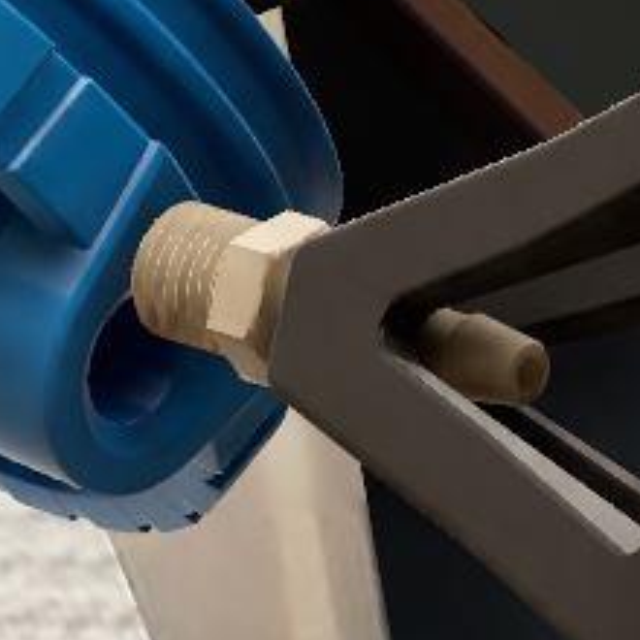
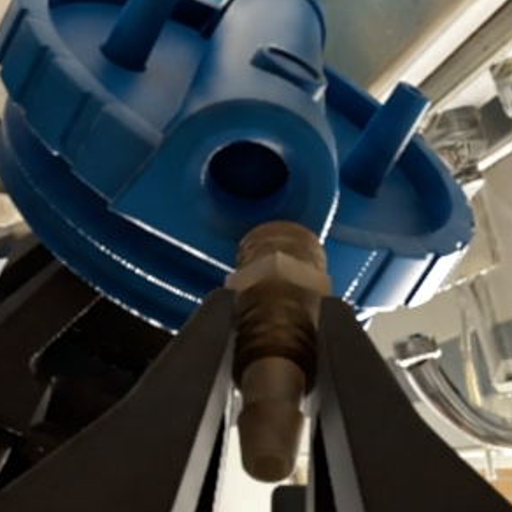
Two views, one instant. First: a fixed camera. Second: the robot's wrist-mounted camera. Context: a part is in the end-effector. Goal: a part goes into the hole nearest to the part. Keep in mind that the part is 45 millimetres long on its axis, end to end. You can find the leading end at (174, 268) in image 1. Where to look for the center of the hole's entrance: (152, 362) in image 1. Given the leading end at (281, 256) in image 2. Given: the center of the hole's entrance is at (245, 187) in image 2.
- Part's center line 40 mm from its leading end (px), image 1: (493, 363)
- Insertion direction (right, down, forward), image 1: [-0.72, -0.30, 0.63]
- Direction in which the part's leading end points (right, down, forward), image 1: [-0.74, -0.24, 0.63]
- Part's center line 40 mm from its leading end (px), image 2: (270, 440)
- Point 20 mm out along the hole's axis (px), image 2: (236, 249)
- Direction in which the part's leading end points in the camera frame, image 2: [0.03, -0.35, 0.93]
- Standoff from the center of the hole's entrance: 3.6 mm
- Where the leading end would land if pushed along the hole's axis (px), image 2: (282, 245)
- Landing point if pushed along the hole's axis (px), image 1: (148, 257)
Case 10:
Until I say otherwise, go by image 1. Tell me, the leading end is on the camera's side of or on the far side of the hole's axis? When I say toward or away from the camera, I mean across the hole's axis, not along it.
Camera's side
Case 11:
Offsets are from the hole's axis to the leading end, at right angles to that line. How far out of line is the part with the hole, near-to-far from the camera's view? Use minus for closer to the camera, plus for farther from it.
-6.5 mm
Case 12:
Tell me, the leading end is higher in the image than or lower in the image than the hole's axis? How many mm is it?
Higher, 9.3 mm
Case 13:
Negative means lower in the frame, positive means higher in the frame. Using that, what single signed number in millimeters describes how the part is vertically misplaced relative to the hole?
+9.3 mm
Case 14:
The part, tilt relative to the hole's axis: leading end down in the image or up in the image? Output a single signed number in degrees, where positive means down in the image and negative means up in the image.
+4
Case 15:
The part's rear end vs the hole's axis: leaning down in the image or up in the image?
Up
